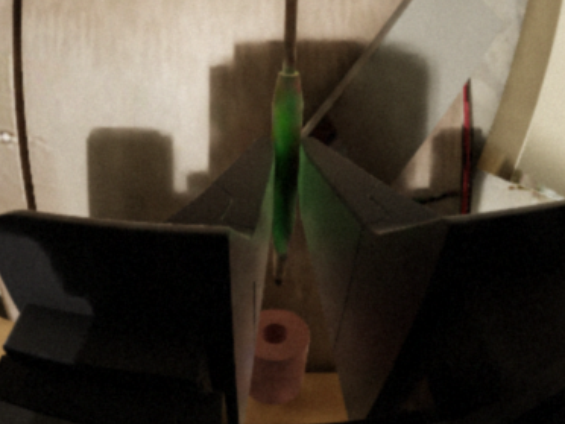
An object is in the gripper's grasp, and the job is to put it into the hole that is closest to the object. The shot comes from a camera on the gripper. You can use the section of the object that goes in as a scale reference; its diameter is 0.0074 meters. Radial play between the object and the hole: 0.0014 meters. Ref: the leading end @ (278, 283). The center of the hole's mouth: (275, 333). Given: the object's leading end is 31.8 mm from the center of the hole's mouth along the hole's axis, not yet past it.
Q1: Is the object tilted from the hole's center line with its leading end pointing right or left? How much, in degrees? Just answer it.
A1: Left, 1°

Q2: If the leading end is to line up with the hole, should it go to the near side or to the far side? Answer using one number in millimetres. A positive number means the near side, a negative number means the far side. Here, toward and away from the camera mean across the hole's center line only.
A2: -2.4

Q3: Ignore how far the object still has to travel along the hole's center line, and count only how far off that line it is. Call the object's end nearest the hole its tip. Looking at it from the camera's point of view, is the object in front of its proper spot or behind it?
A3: front

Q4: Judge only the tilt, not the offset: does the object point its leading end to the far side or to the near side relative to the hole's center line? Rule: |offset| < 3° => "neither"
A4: neither

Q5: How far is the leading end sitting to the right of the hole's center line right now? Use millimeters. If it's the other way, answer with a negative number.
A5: 0.4

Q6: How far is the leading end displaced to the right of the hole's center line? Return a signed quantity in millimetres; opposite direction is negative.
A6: 0.4

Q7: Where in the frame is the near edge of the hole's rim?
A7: (274, 344)

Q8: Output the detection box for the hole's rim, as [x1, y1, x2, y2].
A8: [261, 323, 288, 344]

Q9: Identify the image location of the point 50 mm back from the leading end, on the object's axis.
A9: (285, 147)

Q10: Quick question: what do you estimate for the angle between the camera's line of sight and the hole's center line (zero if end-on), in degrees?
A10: 37°

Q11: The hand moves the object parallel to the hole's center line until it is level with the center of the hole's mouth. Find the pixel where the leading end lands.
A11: (275, 338)
